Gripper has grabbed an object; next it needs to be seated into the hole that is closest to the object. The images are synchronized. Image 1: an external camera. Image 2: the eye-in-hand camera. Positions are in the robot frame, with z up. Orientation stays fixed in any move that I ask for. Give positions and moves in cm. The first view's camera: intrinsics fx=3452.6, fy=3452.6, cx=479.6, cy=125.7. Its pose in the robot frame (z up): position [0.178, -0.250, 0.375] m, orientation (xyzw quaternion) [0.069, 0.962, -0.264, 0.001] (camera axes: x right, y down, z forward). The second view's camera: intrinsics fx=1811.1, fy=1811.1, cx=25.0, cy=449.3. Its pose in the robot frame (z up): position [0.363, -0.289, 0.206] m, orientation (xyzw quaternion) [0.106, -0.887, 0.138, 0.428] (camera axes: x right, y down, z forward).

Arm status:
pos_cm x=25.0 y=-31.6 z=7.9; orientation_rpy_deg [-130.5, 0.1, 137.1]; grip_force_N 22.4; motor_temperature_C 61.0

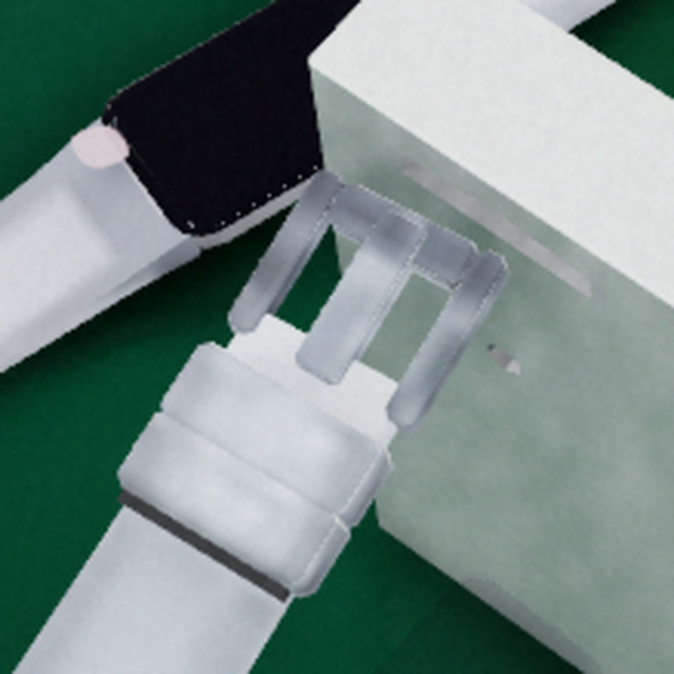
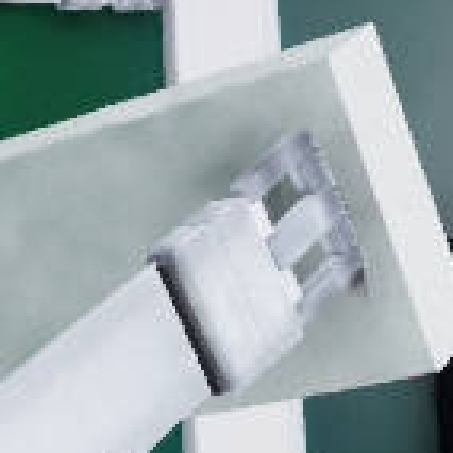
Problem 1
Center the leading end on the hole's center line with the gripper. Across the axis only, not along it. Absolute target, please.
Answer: x=24.7 y=-31.3 z=7.5
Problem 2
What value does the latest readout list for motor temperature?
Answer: 61.0 C
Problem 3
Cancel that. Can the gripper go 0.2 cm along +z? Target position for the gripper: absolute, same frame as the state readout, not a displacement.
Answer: x=25.0 y=-31.6 z=8.1
